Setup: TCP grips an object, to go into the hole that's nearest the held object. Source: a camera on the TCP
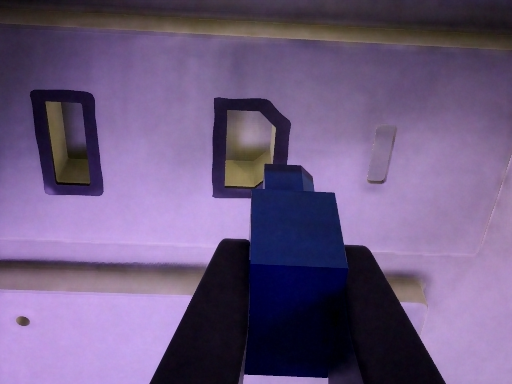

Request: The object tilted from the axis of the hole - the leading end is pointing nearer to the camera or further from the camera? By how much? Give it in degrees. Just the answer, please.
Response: Nearer, 1°

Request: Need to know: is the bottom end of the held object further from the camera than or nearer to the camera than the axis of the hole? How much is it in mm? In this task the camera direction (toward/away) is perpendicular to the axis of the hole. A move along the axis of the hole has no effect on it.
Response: Nearer, 3.7 mm

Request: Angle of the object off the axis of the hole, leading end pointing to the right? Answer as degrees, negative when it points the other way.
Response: 1

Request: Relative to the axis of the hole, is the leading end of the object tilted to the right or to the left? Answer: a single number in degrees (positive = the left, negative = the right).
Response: -1

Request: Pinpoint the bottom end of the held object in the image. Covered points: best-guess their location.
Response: (285, 206)

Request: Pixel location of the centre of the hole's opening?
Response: (250, 151)

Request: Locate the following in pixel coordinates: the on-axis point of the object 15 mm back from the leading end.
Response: (288, 266)

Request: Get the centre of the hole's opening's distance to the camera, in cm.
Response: 12.5 cm

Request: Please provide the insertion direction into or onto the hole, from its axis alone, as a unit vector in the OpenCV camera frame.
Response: [-0.02, -0.55, 0.83]

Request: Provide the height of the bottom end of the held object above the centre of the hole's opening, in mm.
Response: 25.5 mm

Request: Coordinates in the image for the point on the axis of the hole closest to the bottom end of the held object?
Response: (251, 225)

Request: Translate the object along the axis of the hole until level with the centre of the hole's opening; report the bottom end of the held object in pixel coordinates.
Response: (277, 133)
